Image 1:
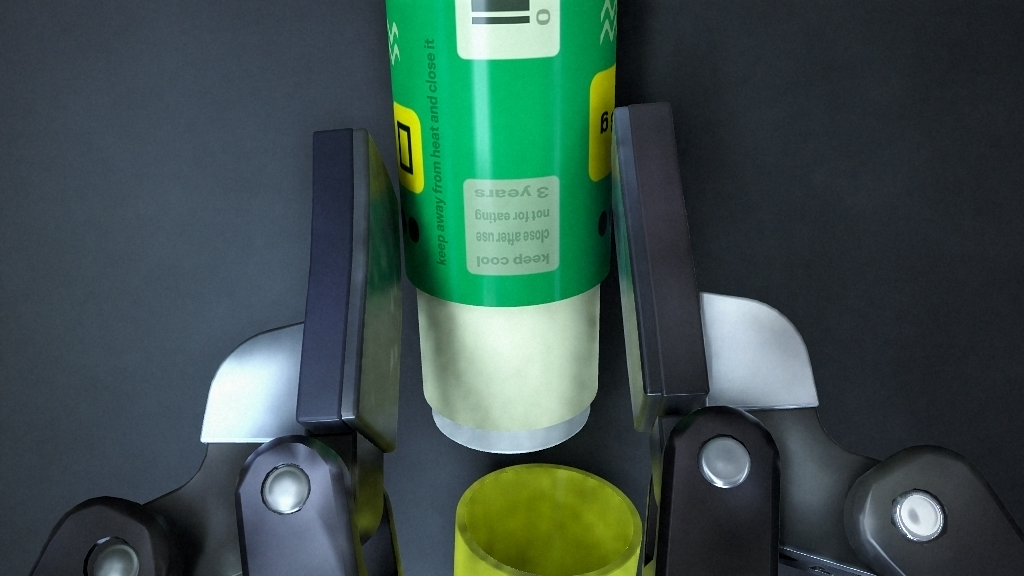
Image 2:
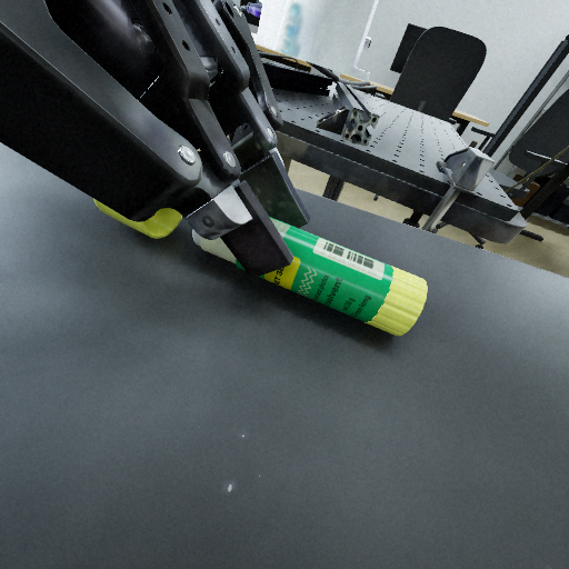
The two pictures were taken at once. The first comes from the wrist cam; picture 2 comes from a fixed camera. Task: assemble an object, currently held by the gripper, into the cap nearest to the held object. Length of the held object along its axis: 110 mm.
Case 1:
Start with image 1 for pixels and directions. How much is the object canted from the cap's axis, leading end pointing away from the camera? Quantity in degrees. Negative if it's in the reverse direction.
0

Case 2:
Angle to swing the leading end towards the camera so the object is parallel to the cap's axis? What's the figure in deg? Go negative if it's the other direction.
0

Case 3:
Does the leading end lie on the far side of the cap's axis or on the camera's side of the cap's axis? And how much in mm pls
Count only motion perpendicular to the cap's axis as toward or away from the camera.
1 mm to the far side

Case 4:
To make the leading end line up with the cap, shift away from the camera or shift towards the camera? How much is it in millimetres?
1 mm towards

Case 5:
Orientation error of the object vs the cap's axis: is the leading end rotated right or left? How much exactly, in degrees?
5 degrees right
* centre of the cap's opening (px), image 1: [549, 517]
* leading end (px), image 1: [511, 410]
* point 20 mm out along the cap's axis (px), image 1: [558, 413]
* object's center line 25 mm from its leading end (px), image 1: [507, 264]
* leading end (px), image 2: [205, 222]
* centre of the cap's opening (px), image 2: [165, 210]
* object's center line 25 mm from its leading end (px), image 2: [249, 241]
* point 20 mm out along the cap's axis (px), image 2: [198, 226]
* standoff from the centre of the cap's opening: 19 mm
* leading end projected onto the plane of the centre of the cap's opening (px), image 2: [175, 208]
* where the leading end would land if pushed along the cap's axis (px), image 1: [504, 508]

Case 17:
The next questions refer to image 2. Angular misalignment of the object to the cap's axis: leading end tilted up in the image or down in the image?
down

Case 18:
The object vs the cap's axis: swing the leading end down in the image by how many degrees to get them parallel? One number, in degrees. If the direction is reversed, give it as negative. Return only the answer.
-3

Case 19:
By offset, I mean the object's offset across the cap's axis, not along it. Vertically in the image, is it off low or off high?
High
